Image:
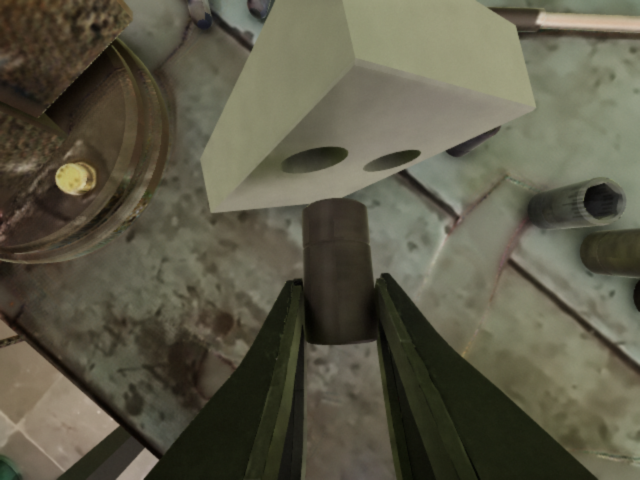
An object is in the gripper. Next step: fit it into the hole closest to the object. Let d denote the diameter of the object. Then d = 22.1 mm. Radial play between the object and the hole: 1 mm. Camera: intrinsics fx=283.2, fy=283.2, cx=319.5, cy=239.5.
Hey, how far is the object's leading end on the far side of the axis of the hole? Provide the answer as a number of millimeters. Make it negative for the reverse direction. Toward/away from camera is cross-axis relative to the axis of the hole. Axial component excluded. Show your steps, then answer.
Leading end at (334, 209), hole at (314, 161)
Gap along the axis ≈ 17.7 mm
Pushed straight in, it lands at (323, 159)
Its miss has a component of 0.0 px toward the camera
Scale that way ≈ 0.92 px/mm
Offset = 0.0 / 0.92 = 0.0 mm
So: 0.0
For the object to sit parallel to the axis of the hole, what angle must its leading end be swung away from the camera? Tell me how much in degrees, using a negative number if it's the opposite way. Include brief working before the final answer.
If it were straight, the object would be seen about 82° from end-on
It's seen about 70° from end-on
Its tail end leans 82 - 70 = 12° toward the camera, so its leading end points away from the camera
So: -12
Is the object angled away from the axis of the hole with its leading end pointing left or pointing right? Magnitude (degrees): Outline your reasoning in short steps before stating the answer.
Leading end at (334, 209)
30 mm back along its center line: (339, 299)
If it were straight, that would be at (352, 296)
The difference has a component of 13.7 px left
At about 3.08 px/mm, that's 13.7 / 3.08 = 4.4 mm
Its tail end leans asin(4.4 / 30) = 8° that way, so its leading end points right
So: 8 degrees right
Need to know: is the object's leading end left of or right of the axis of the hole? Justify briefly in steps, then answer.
Leading end at (334, 209), hole at (314, 161)
Gap along the axis ≈ 17.7 mm
Pushed straight in, it lands at (323, 159)
Its miss has a component of 9.6 px right
Scale that way ≈ 2.92 px/mm
Offset = 9.6 / 2.92 = 3.3 mm
So: right
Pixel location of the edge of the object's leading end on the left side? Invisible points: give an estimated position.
(301, 211)
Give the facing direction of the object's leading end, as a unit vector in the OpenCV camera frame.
[-0.04, -0.97, 0.25]
